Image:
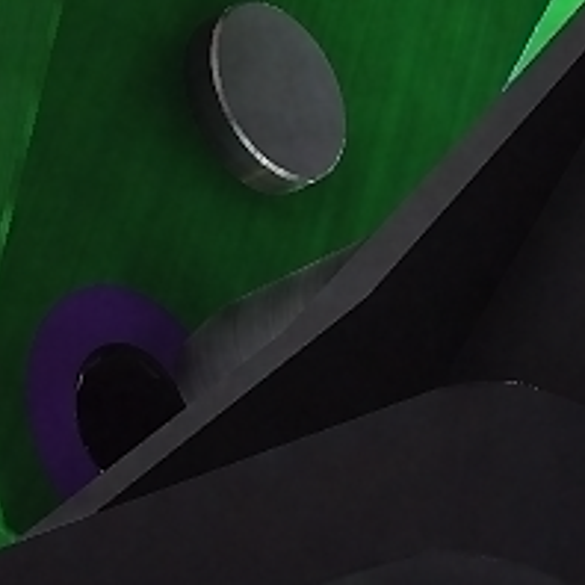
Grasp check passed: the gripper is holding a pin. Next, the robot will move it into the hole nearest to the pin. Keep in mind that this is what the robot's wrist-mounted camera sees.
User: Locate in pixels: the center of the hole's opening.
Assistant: (132, 420)

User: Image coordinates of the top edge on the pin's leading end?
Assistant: (183, 336)

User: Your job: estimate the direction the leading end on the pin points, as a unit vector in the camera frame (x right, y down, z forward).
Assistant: [-0.75, 0.40, 0.54]

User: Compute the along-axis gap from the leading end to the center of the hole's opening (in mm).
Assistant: 2.6 mm

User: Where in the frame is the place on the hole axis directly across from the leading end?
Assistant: (161, 407)

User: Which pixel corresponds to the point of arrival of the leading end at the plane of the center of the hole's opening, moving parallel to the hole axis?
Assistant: (176, 396)

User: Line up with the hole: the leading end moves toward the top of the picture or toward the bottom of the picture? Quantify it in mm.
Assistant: Down, 0.3 mm

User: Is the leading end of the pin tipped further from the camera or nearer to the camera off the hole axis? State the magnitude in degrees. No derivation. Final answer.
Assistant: 0°

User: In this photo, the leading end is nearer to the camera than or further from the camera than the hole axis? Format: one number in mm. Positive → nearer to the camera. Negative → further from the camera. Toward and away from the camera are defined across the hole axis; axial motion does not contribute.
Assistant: -4.7

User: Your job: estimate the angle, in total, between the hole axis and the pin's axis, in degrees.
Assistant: 0°
